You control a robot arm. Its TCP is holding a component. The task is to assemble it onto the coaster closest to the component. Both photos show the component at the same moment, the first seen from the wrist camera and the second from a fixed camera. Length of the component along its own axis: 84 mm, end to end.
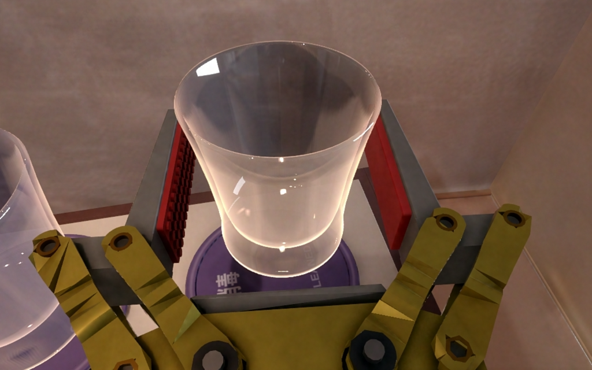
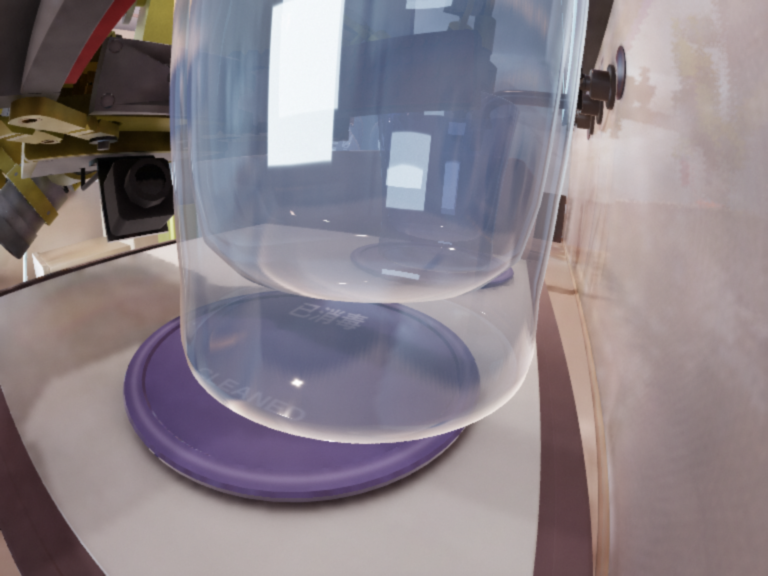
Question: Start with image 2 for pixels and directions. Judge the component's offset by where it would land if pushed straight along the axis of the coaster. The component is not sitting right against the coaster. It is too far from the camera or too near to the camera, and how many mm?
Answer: Too near to the camera, by 18.2 mm.
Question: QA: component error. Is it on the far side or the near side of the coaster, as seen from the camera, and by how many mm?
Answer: Near side, 18.2 mm
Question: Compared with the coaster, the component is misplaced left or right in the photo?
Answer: Right
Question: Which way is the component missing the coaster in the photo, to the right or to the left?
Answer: It's missing it to the right.
